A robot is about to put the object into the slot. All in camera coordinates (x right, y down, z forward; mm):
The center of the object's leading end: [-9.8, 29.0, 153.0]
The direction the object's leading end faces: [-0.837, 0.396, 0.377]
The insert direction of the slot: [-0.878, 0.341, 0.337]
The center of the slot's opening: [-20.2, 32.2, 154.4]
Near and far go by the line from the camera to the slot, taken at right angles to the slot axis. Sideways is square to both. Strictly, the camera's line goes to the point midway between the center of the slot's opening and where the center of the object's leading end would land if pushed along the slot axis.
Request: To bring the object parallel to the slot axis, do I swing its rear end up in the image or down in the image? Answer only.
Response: Down

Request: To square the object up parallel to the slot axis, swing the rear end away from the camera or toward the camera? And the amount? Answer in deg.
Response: Away, 3.1°

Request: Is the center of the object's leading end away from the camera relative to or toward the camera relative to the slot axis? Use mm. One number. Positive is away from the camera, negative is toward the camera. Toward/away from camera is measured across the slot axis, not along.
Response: 2
